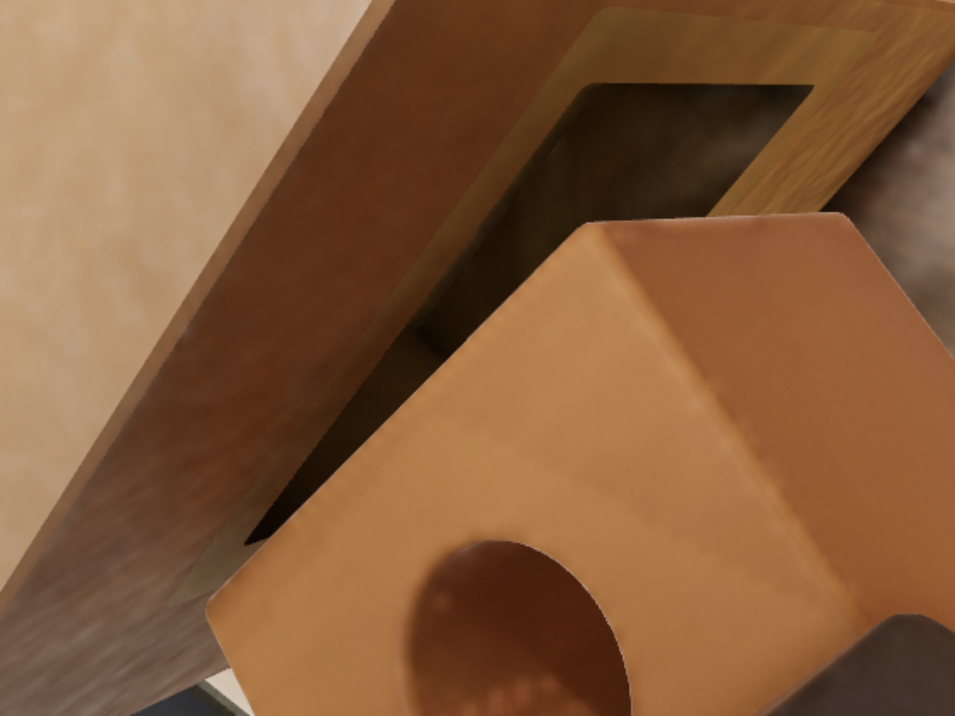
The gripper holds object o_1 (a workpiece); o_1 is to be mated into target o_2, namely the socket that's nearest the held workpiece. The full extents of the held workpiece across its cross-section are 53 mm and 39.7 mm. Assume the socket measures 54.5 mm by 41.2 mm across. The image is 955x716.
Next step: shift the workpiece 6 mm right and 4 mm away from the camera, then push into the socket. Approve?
Not yet. Swing the workpiece's back end 8° right, pivoting on its leading end. Then make that move, and slide it straight in.
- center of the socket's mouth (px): [541, 306]
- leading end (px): [529, 399]
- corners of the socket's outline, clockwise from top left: [585, 82], [817, 84], [513, 445], [240, 548]
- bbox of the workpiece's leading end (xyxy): [195, 204, 842, 607]
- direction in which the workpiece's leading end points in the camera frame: [-0.53, -0.79, 0.32]
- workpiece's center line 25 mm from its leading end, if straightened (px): [717, 627]
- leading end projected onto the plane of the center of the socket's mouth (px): [479, 340]
